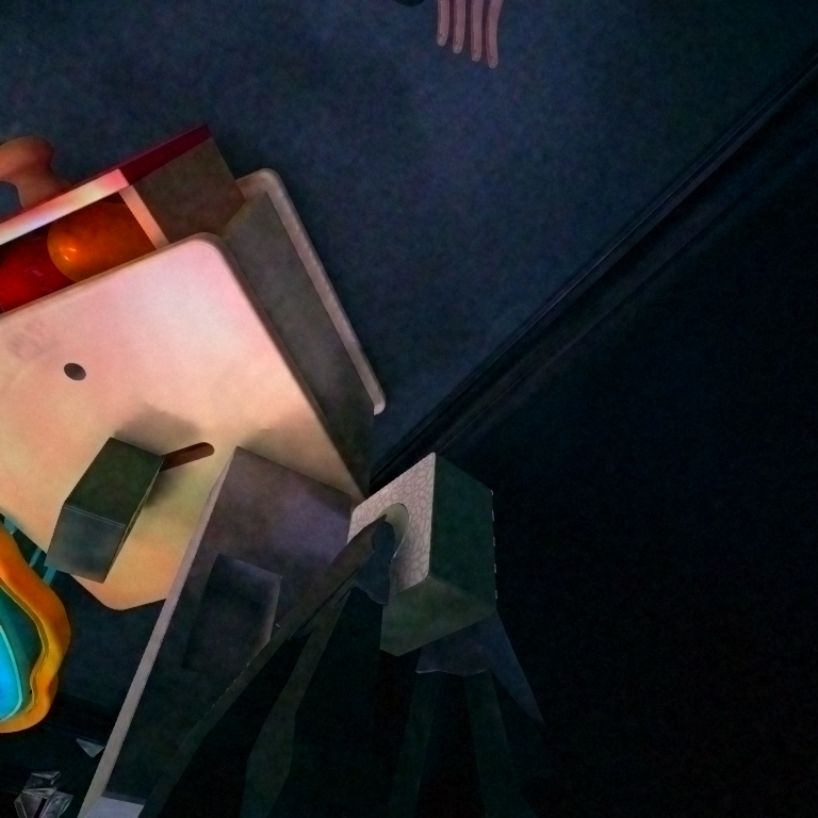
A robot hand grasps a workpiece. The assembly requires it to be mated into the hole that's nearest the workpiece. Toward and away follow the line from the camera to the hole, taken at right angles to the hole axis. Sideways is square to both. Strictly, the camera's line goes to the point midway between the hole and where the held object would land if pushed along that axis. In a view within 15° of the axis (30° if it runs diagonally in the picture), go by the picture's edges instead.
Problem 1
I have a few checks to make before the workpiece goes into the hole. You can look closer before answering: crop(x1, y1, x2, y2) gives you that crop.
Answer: crop(130, 308, 640, 818)
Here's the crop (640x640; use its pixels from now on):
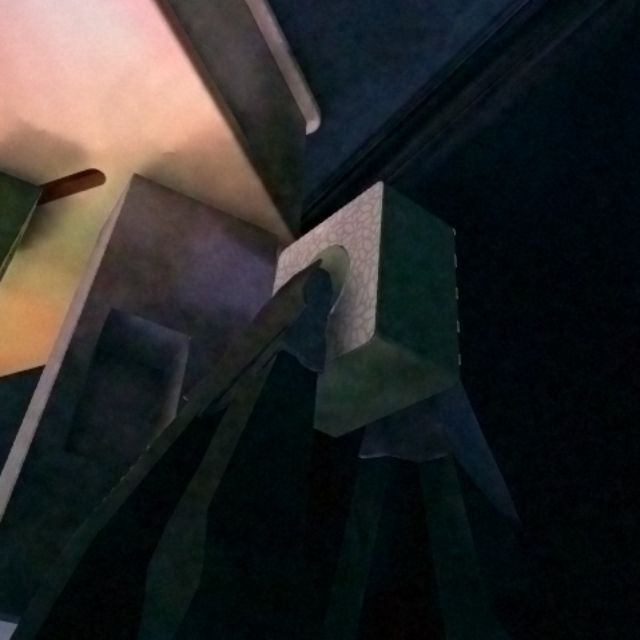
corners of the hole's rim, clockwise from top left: (109, 306), (192, 336), (161, 480), (59, 450)

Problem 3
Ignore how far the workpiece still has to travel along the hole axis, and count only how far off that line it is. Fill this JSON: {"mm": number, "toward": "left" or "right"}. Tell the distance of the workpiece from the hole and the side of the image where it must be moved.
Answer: {"mm": 23.8, "toward": "left"}

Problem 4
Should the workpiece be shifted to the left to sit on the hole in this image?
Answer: Yes
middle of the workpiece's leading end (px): (304, 340)
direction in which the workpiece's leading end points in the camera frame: [-0.64, 0.53, 0.56]
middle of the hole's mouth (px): (133, 386)

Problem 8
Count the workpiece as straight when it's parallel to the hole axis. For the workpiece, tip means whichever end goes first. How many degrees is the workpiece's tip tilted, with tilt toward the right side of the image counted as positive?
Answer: -12°

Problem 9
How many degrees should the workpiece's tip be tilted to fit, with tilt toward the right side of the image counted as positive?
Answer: 12°
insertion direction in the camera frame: [-0.53, 0.70, 0.48]
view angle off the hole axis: 35 degrees

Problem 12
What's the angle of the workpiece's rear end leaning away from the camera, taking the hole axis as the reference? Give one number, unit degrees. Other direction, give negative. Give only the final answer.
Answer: -5

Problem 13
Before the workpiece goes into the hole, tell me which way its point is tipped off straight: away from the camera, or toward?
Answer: Away
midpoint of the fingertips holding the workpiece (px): (357, 297)
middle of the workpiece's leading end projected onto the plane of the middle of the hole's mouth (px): (231, 421)
